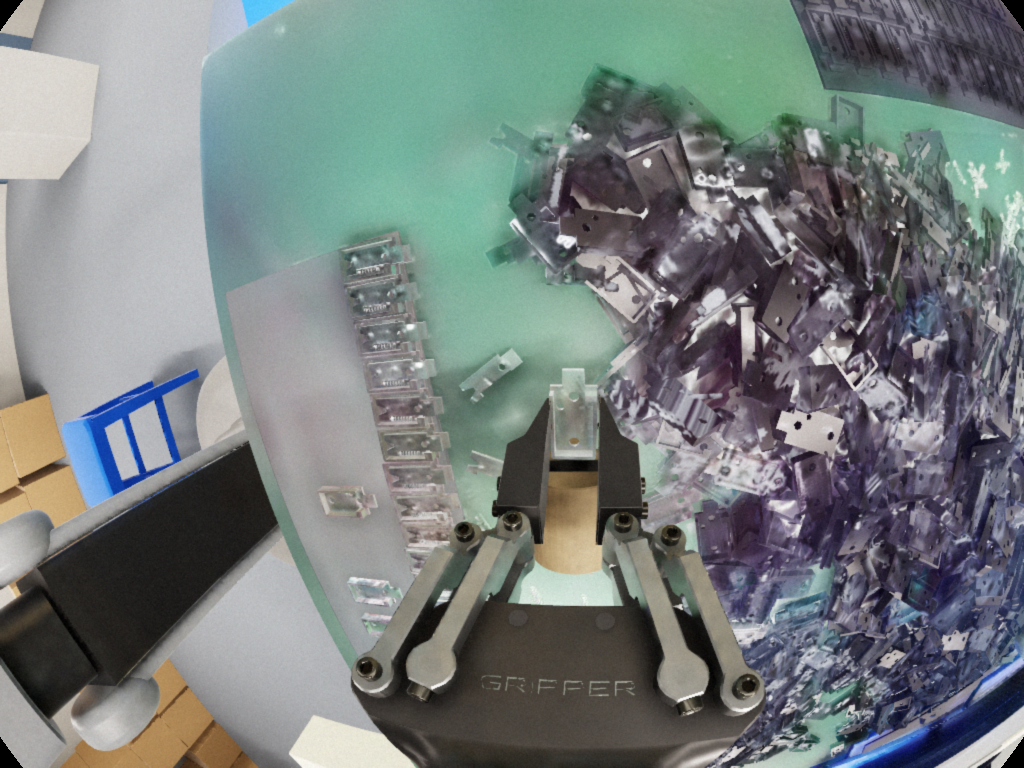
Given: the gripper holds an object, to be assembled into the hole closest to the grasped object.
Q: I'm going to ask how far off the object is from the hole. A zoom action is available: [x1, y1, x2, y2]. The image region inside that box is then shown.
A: [510, 340, 660, 490]
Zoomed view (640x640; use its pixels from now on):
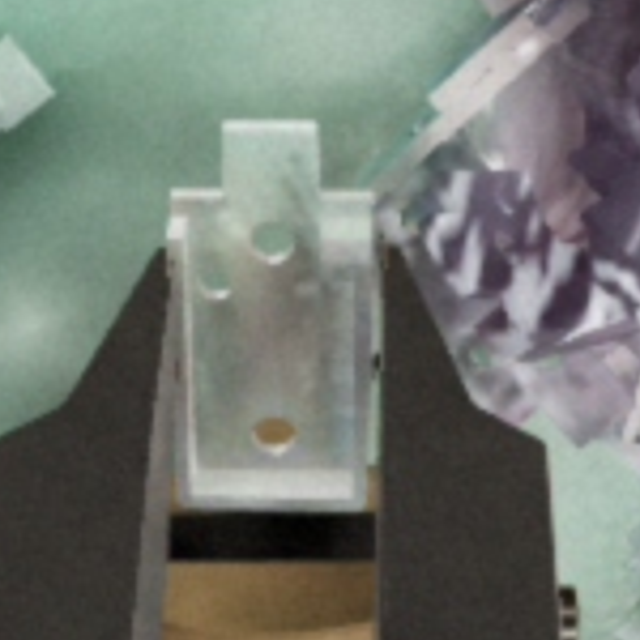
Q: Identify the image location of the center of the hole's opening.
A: [276, 536]
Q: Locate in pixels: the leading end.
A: [273, 491]
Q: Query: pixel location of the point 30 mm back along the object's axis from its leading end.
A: [270, 215]
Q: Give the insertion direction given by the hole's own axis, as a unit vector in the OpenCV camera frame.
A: [0.07, 0.97, 0.23]
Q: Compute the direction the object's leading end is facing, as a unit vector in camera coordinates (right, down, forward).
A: [0.08, 0.91, 0.41]
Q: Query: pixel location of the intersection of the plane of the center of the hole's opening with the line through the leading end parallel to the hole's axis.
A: [274, 533]
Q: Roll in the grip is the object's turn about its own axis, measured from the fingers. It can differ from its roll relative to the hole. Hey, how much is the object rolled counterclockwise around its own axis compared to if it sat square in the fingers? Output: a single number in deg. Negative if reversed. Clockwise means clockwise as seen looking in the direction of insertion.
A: -2
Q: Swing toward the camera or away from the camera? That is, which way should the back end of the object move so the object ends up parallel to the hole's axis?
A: Away
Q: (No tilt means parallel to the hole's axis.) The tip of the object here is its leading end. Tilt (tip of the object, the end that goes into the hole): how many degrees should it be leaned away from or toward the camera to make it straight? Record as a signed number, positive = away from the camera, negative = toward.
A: -10°
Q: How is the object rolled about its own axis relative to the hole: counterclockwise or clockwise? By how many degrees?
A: 0 deg
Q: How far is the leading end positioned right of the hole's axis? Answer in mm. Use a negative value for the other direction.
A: -0.2
